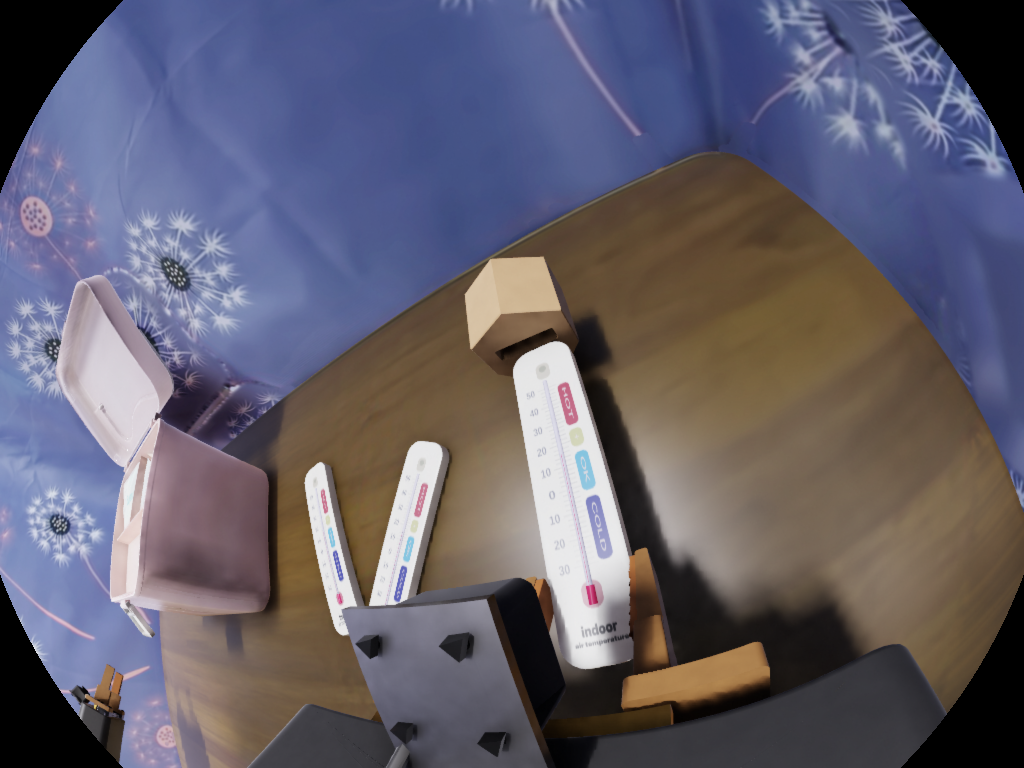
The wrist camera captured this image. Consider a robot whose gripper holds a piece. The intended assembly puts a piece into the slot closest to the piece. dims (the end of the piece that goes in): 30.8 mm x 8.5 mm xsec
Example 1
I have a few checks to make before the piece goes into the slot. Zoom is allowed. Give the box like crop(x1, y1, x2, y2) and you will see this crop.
crop(370, 280, 660, 570)
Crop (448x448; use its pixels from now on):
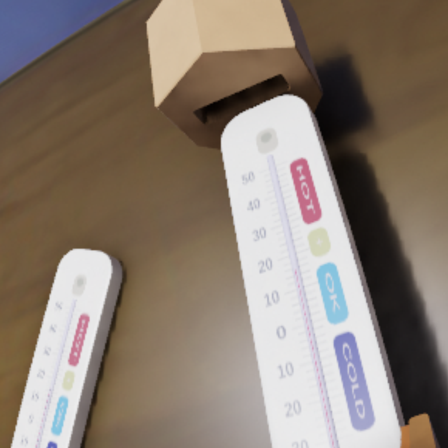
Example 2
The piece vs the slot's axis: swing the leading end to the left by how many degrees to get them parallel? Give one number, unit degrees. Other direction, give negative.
0
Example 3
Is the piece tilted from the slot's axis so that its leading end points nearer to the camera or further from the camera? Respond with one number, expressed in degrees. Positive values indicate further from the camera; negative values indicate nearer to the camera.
7
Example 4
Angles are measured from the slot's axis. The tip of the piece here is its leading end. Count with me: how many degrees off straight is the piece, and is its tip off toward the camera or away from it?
7 degrees, away from the camera.
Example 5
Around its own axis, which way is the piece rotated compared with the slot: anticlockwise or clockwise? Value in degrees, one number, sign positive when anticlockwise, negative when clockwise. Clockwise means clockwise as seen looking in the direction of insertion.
0
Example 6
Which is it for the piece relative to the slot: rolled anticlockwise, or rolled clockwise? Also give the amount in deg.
0 degrees
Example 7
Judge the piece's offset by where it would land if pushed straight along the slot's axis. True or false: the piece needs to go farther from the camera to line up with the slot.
False
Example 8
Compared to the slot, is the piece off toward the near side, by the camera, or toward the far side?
Toward the far side, 4.8 mm.
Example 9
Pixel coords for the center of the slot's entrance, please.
[241, 100]
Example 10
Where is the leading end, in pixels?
[263, 111]
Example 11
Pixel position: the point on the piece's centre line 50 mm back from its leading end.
[294, 240]
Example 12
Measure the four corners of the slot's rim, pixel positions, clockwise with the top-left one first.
[191, 111], [281, 73], [291, 89], [205, 125]
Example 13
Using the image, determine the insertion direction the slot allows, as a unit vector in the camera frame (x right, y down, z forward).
[-0.15, -0.83, 0.53]
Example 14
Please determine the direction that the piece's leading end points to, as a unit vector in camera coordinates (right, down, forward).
[-0.13, -0.76, 0.63]
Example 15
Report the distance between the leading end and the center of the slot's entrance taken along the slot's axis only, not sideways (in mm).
2.9 mm
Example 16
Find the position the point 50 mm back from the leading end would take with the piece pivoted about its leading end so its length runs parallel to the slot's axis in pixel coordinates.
[296, 250]
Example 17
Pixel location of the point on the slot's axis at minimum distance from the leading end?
[243, 107]
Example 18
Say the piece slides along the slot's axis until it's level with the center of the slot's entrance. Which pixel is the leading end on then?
[261, 104]
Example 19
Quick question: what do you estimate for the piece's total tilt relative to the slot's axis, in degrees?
7 degrees
